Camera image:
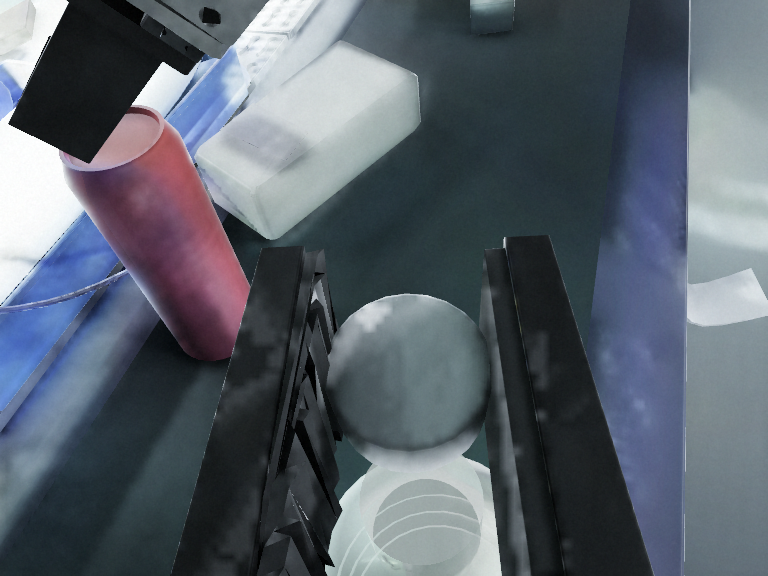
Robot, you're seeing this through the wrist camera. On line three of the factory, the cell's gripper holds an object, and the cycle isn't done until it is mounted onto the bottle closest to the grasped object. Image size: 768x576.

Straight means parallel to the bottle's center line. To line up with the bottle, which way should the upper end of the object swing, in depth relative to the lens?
Away from the lens
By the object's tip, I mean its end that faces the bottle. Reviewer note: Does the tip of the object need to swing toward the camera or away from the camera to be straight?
The tip needs to swing 7° toward the camera.
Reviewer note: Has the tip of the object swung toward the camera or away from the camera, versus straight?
The tip has swung 7° away from the camera.
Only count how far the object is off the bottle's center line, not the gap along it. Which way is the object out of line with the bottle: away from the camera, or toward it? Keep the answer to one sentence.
It is out of line away from the camera.
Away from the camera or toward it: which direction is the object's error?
Away from the camera.
